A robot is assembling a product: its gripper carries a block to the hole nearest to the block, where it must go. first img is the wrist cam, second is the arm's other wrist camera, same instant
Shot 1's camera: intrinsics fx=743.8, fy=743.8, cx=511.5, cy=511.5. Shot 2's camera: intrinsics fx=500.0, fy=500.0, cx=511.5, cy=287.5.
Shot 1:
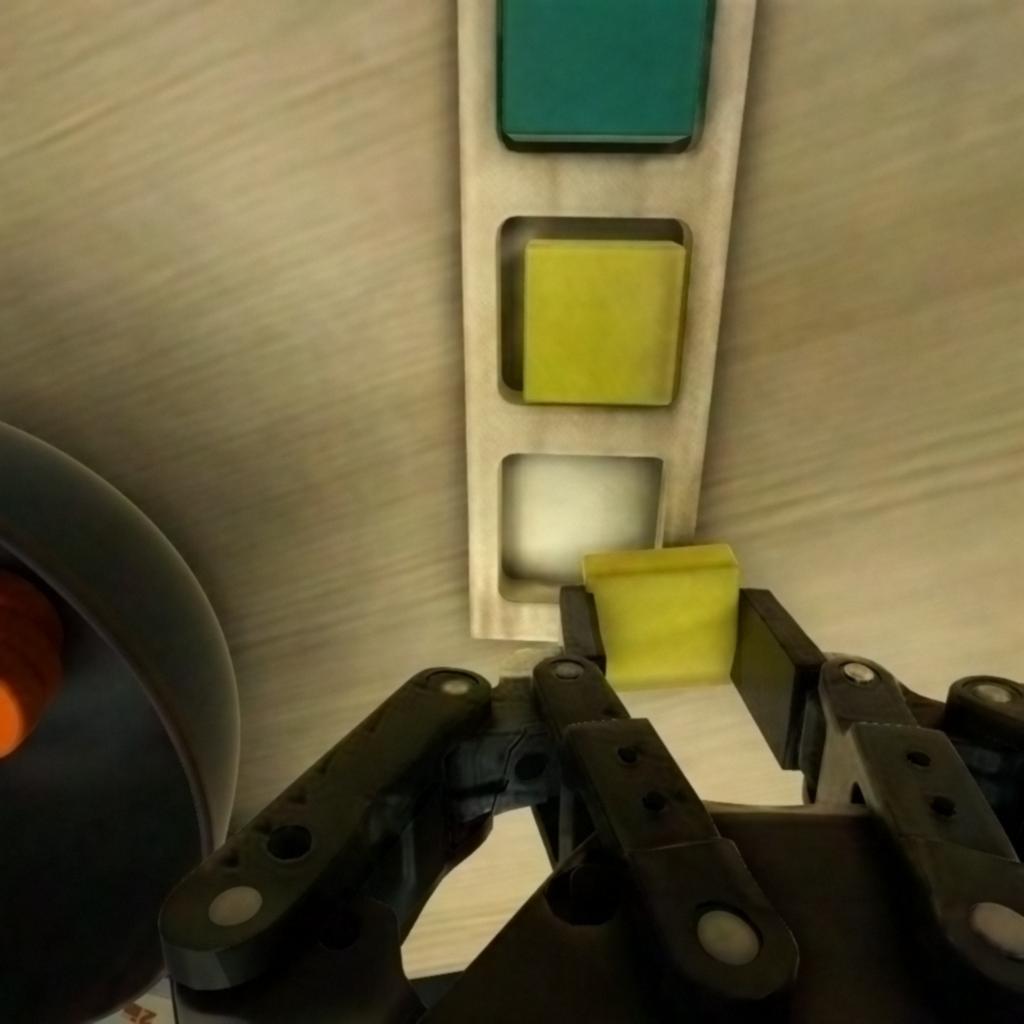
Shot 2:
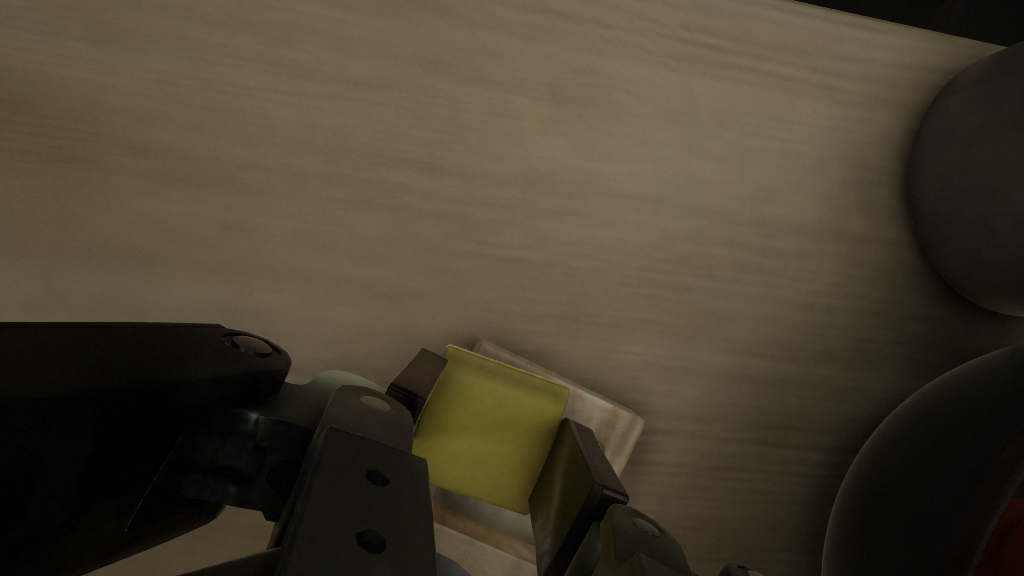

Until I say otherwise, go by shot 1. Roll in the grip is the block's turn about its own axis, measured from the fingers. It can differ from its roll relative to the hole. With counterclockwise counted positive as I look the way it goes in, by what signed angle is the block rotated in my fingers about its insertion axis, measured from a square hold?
6.2°
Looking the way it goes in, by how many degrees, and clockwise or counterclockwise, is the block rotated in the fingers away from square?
It's rotated 6.2° counterclockwise away from square.
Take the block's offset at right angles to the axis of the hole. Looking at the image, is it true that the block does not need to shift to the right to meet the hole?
Yes
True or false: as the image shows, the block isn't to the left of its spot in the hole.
True
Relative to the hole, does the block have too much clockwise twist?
No.
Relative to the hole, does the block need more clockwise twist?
Yes.
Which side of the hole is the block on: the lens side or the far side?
the far side
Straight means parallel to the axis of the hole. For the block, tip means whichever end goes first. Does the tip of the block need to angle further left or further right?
Further right
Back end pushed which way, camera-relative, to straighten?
Toward the camera.
